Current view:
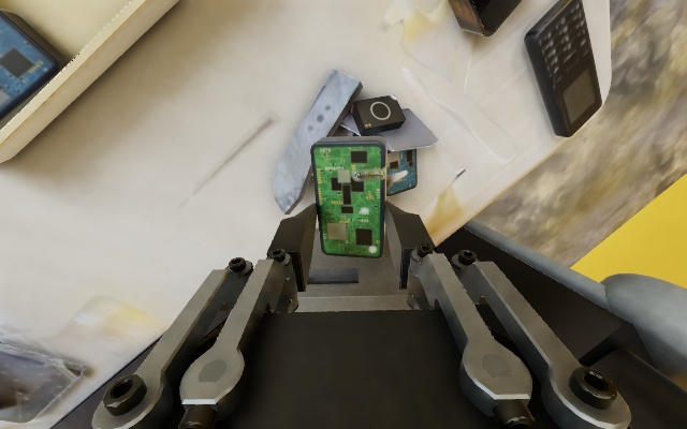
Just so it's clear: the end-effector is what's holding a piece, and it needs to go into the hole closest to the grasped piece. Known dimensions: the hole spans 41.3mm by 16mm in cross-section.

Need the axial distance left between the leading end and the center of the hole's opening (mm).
20 mm
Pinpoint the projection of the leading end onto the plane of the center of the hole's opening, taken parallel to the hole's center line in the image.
(354, 274)
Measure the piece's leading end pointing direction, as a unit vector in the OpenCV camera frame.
[0.05, 0.89, 0.45]
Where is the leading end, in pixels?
(353, 251)
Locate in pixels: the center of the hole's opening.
(328, 276)
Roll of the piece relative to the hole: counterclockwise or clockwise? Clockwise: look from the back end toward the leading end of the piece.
clockwise
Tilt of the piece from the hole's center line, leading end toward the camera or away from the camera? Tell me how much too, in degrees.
0 degrees
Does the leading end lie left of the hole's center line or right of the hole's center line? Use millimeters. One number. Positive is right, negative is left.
18
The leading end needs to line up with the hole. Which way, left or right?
left
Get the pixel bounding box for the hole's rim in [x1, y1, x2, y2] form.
[297, 267, 359, 284]
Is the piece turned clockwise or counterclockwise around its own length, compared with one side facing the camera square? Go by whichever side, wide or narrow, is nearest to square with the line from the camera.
clockwise
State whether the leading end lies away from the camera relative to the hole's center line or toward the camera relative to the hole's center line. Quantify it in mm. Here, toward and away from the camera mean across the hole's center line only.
toward, 1 mm
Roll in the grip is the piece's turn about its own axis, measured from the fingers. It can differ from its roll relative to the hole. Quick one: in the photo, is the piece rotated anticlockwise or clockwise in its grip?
It's rotated clockwise in its grip.
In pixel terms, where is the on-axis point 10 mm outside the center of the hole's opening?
(327, 264)
